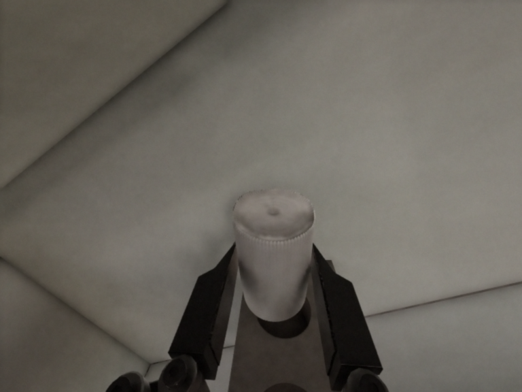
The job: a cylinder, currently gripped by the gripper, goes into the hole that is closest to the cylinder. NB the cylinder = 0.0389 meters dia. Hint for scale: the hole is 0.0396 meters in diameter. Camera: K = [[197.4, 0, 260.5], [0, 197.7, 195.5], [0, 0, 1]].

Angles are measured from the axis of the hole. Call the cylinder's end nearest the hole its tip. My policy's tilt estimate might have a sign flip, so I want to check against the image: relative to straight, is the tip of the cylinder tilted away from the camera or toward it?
The tip is tilted away from the camera.

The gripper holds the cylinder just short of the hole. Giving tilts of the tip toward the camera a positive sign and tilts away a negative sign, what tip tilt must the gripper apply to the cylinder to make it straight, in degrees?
+7°

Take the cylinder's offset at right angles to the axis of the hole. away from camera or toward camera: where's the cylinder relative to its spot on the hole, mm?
toward camera, 6 mm

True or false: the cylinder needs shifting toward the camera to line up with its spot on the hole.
False

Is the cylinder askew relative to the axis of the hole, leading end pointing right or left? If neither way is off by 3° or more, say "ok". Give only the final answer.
ok

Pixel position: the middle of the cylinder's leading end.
(274, 289)

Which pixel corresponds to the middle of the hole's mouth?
(282, 307)

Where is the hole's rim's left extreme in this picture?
(254, 305)

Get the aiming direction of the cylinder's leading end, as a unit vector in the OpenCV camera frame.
[0.05, 0.82, 0.57]

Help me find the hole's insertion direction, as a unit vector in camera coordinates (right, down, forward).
[0.03, 0.89, 0.46]

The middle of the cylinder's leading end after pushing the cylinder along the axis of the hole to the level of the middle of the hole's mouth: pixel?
(274, 314)

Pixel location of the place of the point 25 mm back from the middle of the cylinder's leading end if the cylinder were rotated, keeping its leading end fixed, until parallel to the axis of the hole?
(274, 259)
